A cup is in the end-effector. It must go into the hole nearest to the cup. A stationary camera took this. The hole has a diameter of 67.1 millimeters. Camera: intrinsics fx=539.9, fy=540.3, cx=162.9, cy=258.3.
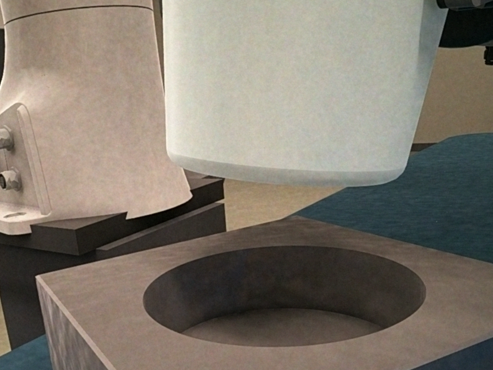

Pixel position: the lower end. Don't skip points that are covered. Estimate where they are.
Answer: [279, 169]

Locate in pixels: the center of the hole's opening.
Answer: [276, 284]

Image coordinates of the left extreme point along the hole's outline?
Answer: [145, 289]

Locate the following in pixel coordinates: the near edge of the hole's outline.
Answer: [278, 347]

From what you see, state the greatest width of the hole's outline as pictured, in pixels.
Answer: 282

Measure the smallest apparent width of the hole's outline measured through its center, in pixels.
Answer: 101

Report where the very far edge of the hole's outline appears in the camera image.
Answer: [275, 246]

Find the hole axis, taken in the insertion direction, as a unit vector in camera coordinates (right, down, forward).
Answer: [0.11, 0.95, 0.29]

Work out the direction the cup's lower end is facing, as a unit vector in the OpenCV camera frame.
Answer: [-0.05, 0.95, 0.30]

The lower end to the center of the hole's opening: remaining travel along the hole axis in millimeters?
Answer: 24.9 mm

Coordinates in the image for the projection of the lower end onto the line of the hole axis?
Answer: [271, 186]

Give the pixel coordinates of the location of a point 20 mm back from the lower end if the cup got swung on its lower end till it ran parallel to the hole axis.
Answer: [276, 94]

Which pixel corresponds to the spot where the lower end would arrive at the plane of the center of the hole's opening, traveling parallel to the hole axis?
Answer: [283, 254]

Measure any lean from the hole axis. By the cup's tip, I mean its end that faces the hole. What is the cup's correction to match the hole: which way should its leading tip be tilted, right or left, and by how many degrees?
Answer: Right, 9 degrees

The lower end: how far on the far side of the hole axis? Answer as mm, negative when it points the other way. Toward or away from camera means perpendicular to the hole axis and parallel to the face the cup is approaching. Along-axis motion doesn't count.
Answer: 24.5
